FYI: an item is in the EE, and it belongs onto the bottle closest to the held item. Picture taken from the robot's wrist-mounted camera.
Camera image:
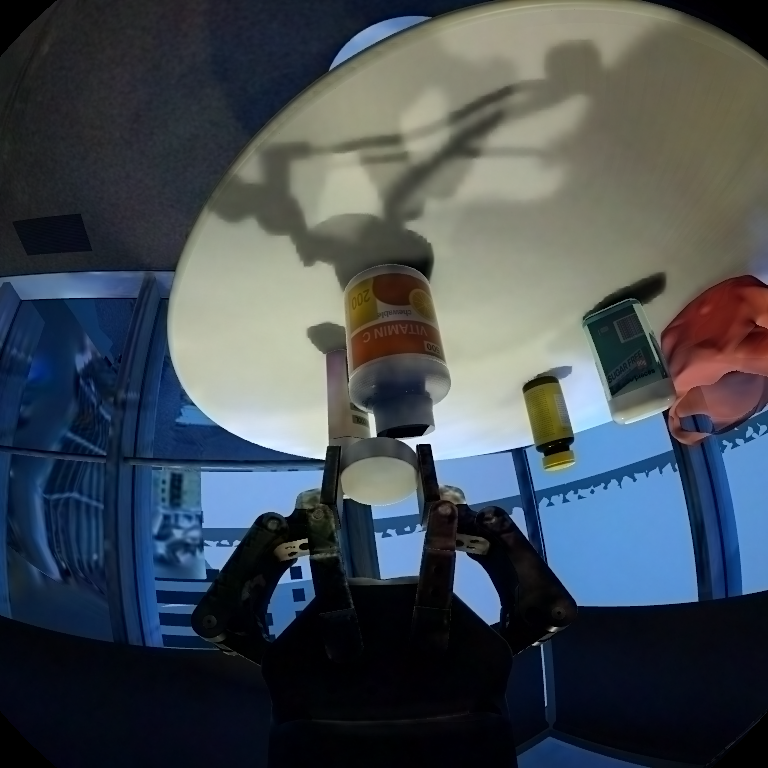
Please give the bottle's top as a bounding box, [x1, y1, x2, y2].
[376, 423, 435, 440]
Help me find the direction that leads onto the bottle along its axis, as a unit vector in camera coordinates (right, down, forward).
[-0.11, -0.92, 0.38]
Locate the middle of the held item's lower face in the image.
(378, 464)
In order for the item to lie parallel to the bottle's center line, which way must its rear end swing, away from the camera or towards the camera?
away
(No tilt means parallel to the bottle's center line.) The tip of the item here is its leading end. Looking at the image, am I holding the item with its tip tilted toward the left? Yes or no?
No
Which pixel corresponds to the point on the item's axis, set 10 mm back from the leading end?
(379, 479)
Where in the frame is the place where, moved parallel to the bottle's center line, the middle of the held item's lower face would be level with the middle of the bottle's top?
(375, 435)
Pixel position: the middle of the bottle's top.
(406, 432)
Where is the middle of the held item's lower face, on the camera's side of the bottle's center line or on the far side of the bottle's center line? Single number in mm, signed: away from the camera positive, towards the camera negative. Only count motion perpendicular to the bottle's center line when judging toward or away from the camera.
-1.1
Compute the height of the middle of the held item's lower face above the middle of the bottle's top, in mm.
15.3
